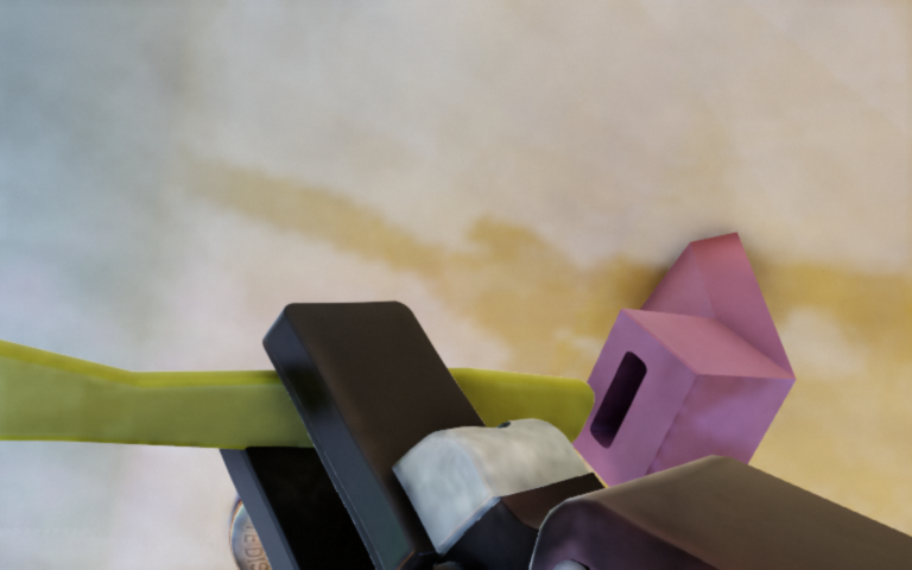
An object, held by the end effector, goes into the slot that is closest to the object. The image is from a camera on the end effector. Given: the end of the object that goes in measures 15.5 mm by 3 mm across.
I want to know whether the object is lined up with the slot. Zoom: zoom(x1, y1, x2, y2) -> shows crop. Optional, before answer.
zoom(320, 230, 660, 570)
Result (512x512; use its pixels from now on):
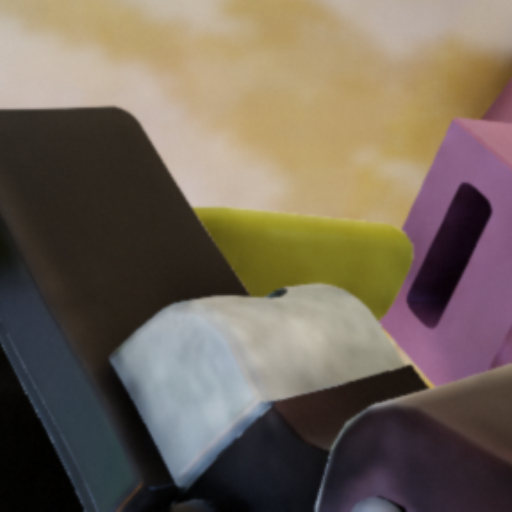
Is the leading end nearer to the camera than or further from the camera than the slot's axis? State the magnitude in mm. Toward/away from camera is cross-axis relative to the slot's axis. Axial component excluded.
nearer, 2.6 mm
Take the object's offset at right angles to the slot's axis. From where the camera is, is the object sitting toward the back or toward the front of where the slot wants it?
front
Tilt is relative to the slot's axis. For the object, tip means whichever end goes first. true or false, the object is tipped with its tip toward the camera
false
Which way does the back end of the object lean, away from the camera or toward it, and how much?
Toward the camera, 5 degrees.
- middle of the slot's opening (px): (447, 256)
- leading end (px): (397, 281)
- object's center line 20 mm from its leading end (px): (268, 276)
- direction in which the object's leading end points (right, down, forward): [0.78, 0.12, 0.61]
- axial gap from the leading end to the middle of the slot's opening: 10.8 mm
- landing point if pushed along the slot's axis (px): (463, 282)
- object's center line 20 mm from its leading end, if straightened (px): (259, 279)
